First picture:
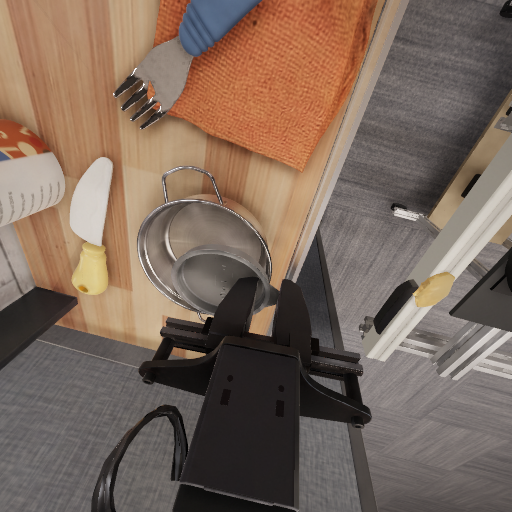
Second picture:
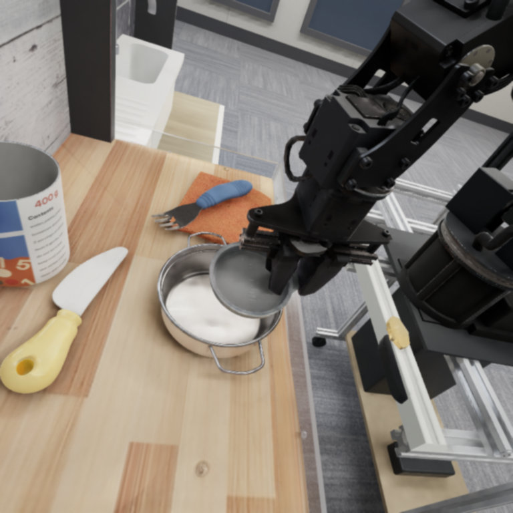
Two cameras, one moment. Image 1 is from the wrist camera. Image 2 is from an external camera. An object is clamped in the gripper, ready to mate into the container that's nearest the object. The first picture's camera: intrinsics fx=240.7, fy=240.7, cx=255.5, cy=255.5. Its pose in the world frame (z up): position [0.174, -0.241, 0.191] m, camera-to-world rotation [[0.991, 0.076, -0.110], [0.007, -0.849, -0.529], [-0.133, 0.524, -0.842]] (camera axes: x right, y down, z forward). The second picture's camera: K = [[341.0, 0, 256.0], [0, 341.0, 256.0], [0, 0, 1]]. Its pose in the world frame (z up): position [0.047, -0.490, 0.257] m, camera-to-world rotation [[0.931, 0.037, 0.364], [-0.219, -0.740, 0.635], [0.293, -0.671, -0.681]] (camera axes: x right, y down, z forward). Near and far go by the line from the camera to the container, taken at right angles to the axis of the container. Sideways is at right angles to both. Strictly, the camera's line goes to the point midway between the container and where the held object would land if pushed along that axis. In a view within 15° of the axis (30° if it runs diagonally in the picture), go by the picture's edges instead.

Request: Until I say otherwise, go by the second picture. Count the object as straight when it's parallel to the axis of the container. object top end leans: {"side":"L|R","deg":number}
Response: {"side":"R","deg":2.8}
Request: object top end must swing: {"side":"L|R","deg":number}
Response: {"side":"L","deg":2.8}
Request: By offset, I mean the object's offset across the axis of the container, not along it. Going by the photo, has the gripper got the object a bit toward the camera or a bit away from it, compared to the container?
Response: A bit away from the camera, 6.3 mm.
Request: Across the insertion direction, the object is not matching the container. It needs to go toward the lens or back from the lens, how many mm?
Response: Toward the lens, 6.3 mm.
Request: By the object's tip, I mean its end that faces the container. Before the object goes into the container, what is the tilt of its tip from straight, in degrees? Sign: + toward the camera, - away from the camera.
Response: -7.7°
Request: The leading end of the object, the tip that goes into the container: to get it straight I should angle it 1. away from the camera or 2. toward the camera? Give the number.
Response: 2
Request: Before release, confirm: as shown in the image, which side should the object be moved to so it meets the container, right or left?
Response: Left
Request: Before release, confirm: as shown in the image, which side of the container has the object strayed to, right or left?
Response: Right
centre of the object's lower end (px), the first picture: (223, 279)
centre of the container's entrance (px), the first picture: (203, 265)
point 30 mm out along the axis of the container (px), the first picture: (187, 293)
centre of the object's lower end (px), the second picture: (249, 281)
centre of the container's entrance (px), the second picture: (223, 288)
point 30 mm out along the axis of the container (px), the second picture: (233, 262)
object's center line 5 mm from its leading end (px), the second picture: (251, 278)
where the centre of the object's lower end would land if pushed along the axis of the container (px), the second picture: (245, 290)
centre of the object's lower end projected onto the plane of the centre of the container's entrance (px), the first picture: (227, 270)
